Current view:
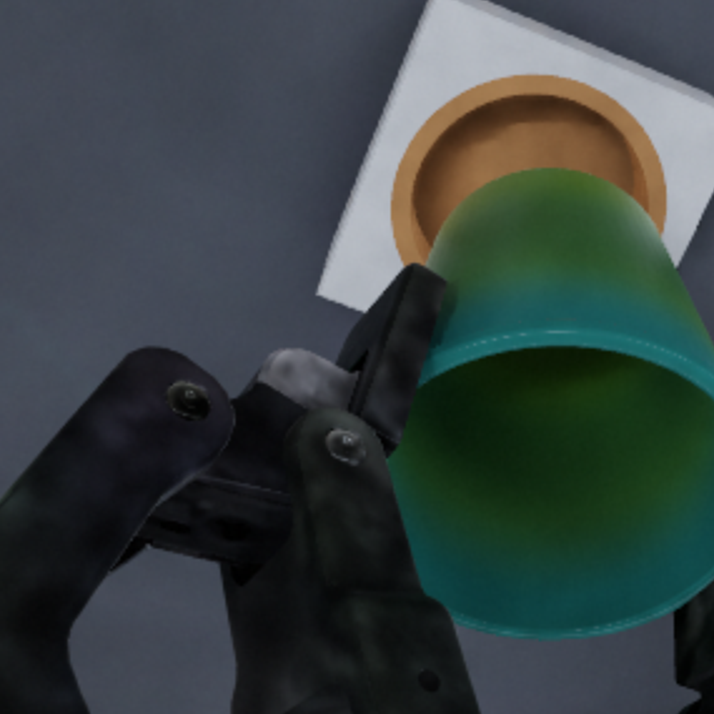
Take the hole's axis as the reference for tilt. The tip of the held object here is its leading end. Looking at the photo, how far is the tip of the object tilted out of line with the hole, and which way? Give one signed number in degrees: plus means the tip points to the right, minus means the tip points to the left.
7°

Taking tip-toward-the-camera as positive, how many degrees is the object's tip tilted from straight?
5 degrees

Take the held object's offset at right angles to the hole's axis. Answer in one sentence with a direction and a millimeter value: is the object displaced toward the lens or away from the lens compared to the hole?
It is displaced 4.8 mm away from the lens.

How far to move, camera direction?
4.8 mm toward the camera.
